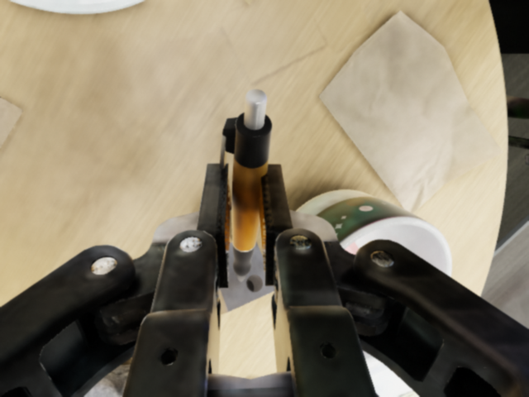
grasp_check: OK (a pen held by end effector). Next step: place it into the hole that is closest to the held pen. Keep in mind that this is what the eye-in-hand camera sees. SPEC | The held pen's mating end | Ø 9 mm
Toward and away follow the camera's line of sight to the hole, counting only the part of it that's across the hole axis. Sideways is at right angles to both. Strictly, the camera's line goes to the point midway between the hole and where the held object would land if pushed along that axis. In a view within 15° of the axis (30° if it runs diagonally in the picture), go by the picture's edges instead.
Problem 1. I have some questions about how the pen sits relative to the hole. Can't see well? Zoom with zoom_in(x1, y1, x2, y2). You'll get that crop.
zoom_in(190, 230, 290, 330)
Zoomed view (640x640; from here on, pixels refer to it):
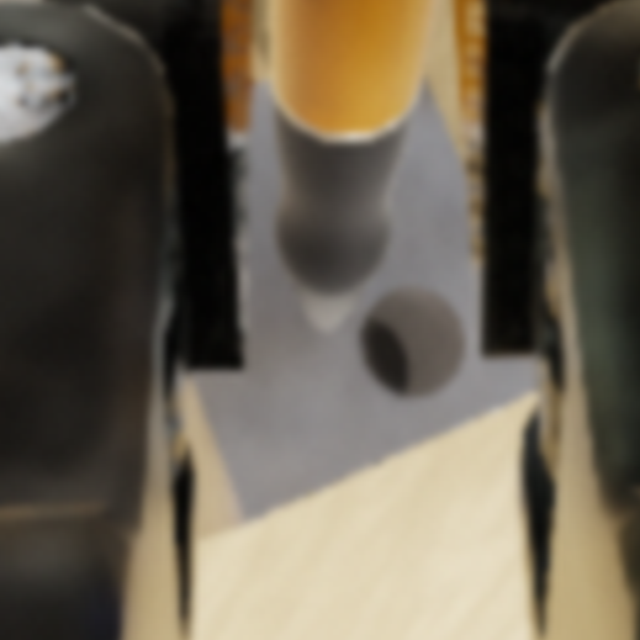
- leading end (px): (326, 317)
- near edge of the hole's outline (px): (367, 367)
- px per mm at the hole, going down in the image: 10.6
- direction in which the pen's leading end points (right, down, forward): [-0.08, 0.54, 0.84]
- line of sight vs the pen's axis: 20°
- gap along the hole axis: 4.1 mm
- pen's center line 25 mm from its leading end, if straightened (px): (408, 268)
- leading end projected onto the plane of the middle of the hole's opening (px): (314, 324)

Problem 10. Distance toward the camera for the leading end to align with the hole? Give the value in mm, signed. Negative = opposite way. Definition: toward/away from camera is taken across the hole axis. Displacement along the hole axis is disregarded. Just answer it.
-8.0

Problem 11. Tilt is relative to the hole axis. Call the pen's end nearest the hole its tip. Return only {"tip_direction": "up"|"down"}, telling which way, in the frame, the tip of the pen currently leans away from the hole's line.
{"tip_direction": "down"}

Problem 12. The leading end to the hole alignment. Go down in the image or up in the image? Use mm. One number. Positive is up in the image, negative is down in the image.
-5.9

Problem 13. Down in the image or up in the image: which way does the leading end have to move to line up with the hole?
down

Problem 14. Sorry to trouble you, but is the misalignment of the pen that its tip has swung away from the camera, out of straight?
Yes

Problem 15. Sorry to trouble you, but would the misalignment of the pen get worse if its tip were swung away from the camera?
Yes
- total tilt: 17°
